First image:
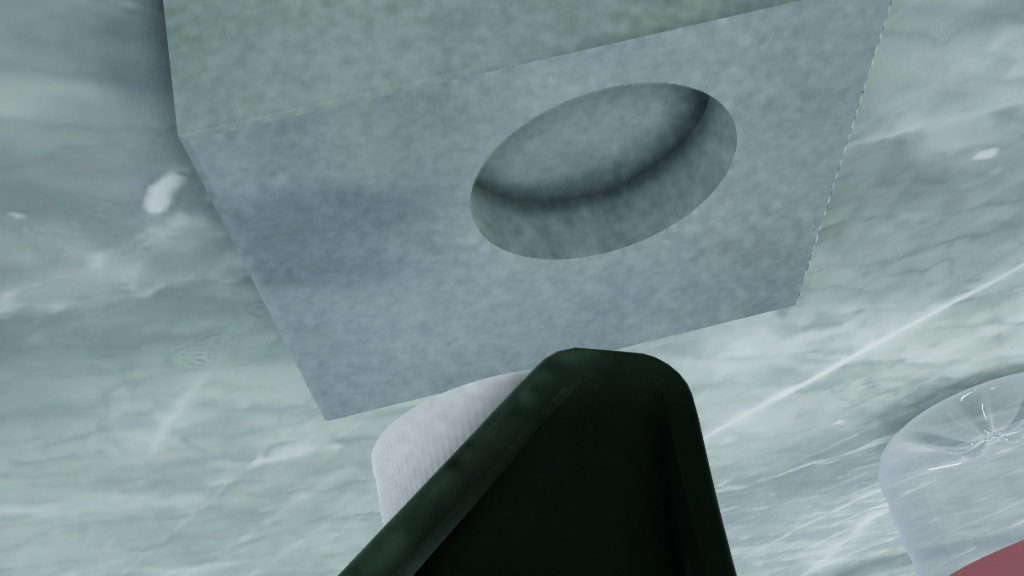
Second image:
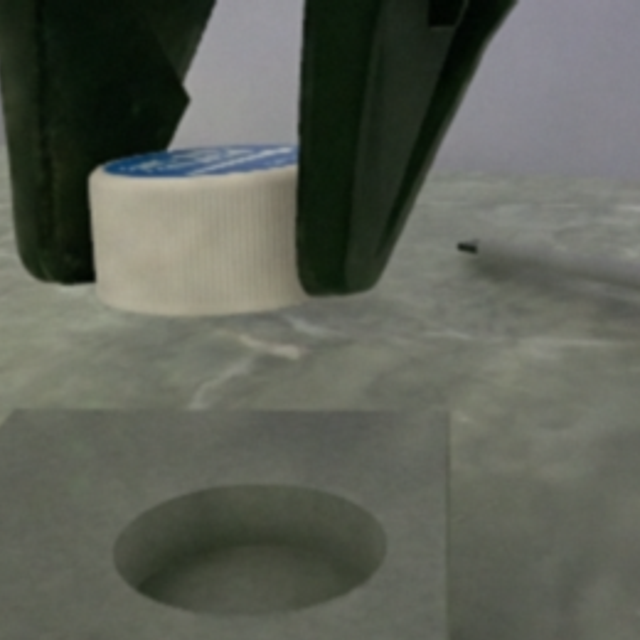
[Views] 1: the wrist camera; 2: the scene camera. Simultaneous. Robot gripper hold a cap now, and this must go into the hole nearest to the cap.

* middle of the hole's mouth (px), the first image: (604, 179)
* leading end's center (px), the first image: (514, 436)
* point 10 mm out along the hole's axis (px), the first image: (630, 251)
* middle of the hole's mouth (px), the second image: (248, 542)
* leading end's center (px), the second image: (219, 284)
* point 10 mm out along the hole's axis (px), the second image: (243, 463)
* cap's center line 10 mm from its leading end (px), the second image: (215, 201)
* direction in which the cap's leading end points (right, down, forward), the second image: [0.08, 0.93, 0.35]
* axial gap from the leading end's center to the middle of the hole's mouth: 26 mm
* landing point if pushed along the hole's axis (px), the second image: (232, 478)
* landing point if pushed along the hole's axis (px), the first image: (461, 237)

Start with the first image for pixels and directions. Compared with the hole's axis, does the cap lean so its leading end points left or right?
right

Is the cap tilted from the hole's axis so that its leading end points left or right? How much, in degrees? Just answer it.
2° right

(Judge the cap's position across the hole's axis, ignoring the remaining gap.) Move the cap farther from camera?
No

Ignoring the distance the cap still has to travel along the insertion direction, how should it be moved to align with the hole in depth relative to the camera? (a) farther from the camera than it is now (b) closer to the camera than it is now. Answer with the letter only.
b

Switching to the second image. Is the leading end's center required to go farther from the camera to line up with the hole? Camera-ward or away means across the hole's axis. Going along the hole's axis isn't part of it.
no

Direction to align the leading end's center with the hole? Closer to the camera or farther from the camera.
closer
